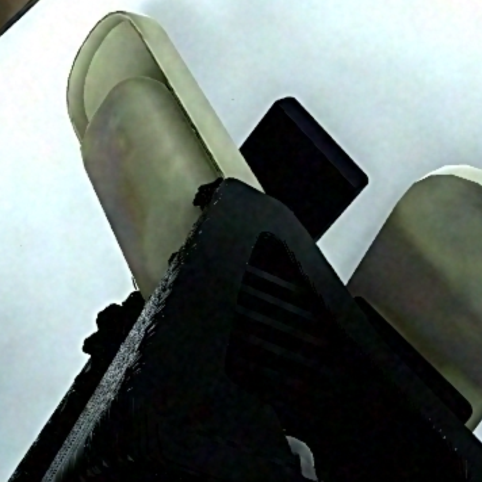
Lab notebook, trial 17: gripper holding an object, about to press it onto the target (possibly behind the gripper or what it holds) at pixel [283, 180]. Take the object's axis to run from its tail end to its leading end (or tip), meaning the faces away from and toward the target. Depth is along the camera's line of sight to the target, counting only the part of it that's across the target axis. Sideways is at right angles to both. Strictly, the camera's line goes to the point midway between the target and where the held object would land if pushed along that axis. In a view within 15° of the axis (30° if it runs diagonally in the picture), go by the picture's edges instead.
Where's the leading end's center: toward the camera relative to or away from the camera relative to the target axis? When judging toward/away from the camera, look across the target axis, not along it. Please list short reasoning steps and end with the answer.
Leading end at (204, 216), target at (283, 180)
Gap along the axis ≈ 20.2 mm
Pushed straight on, it lands at (257, 190)
Its miss has a component of 28.3 px away from the camera
Scale that way ≈ 3.53 px/mm
Offset = 28.3 / 3.53 = 8.0 mm
Answer: away
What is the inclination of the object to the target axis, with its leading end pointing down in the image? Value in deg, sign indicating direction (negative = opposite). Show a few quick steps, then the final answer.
Leading end at (204, 216)
10 mm back along its center line: (167, 218)
If it were straight, that would be at (173, 230)
The difference has a component of 13.8 px up in the image
At about 5.17 px/mm, that's 13.8 / 5.17 = 2.7 mm
Its tail end leans asin(2.7 / 10) = 16° that way, so its leading end points down in the image
Answer: 16
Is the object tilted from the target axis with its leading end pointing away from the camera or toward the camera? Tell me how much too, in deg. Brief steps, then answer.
Leading end at (204, 216)
10 mm back along its center line: (167, 218)
If it were straight, that would be at (173, 230)
The difference has a component of 2.3 px away from the camera
At about 3.67 px/mm, that's 2.3 / 3.67 = 0.6 mm
Its tail end leans asin(0.6 / 10) = 3° that way, so its leading end points toward the camera
Answer: 3 degrees toward
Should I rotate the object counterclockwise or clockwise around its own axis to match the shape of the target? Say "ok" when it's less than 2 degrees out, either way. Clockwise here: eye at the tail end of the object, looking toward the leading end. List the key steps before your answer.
Across its leading end, its midline runs from (110, 43) to (346, 477)
Matched to the target, that would run from (112, 39) to (342, 481)
So it's rolled about 1° counterclockwise
Answer: ok
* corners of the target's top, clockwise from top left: (275, 97), (358, 189), (292, 263), (217, 172)
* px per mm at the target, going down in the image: 4.6
